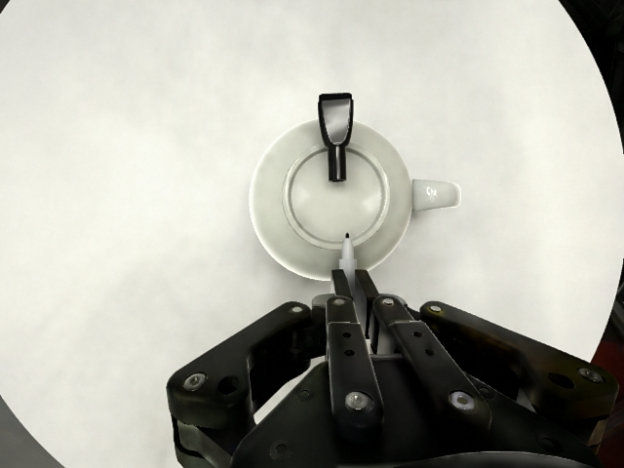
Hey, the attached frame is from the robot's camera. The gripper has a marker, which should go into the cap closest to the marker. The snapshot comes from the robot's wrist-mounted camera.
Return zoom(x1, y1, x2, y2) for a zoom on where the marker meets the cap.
zoom(280, 170, 440, 330)
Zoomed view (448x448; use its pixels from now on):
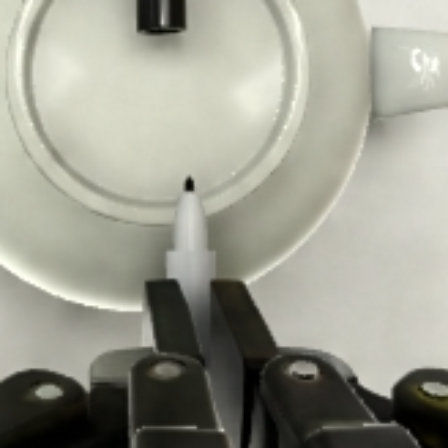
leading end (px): (189, 174)
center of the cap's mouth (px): (161, 31)
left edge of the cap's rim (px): (143, 32)
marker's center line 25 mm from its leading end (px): (190, 294)
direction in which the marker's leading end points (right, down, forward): [0.00, -1.00, 0.10]
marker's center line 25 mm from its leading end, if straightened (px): (192, 292)
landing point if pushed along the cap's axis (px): (184, 35)

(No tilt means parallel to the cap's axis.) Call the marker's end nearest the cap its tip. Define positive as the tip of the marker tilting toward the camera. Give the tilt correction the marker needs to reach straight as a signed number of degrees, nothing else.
8

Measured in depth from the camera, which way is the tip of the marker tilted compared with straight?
Away from the camera

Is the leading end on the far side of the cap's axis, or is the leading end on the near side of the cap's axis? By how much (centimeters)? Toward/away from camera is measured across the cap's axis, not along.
Hard to tell from this view: somewhere between 0.2 cm to the near side and 1.6 cm to the far side. A closer look or another angle would help.
